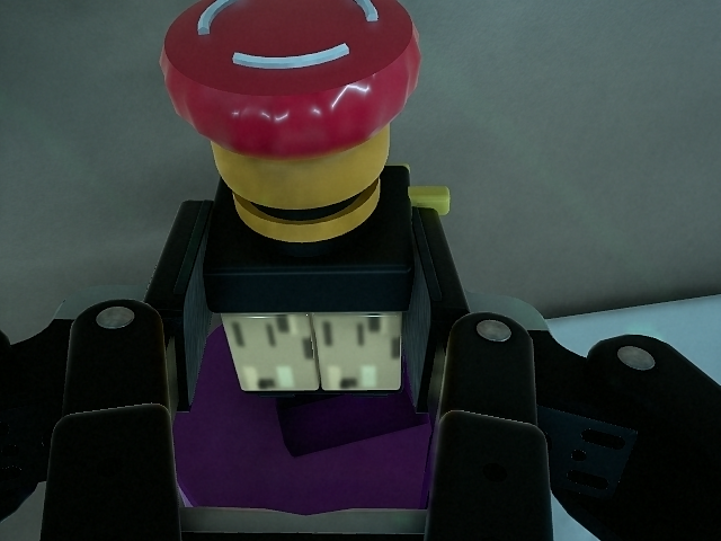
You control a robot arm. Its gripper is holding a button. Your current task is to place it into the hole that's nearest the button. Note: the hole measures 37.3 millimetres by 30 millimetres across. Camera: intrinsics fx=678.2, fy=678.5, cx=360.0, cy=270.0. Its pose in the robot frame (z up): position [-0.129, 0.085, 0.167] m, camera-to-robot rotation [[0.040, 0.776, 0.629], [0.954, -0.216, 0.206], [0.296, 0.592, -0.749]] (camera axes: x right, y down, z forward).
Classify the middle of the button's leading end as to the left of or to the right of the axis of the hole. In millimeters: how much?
left, 5.1 mm
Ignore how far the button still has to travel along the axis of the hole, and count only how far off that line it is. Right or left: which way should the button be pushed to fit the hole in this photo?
It should be pushed to the right.
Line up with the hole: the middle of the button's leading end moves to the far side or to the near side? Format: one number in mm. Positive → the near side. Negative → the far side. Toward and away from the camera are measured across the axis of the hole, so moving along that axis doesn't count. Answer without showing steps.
-0.1
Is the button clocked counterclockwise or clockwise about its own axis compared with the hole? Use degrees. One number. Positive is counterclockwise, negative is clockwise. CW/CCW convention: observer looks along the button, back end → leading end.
-17
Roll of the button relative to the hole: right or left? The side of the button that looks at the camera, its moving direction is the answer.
left
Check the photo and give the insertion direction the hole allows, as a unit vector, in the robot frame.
[1.00, 0.00, 0.00]
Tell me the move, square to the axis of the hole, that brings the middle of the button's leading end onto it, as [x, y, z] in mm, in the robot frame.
[0.0, 5.0, 1.0]
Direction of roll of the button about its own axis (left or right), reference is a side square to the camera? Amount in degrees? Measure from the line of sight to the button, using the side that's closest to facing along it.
left, 8 degrees
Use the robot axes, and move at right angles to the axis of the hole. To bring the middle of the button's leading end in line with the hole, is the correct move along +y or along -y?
+y
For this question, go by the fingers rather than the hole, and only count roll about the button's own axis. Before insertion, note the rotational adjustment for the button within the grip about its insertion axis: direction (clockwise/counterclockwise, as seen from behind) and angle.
Counterclockwise, 3°
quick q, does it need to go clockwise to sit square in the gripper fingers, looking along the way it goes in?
no
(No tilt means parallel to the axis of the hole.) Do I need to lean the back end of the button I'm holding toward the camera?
No.
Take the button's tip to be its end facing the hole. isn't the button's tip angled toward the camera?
no
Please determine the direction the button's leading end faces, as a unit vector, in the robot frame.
[0.99, 0.03, -0.12]
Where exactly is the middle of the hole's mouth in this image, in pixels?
(350, 391)
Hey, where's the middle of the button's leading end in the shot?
(325, 357)
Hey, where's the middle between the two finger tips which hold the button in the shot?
(309, 244)
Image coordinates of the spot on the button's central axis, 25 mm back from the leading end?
(317, 286)
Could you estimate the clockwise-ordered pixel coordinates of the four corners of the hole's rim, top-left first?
(266, 366), (402, 335), (441, 419), (287, 459)
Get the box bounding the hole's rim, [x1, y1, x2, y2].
[266, 335, 441, 459]
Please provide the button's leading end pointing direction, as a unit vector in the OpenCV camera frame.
[0.03, 0.69, 0.72]
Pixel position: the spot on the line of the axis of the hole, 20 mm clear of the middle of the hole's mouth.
(345, 334)
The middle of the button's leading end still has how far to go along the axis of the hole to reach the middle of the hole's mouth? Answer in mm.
12.9 mm
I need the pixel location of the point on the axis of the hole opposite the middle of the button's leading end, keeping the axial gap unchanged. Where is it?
(347, 355)
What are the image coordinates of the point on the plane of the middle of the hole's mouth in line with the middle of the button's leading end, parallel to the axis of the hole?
(329, 393)
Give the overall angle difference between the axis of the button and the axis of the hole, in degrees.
7 degrees
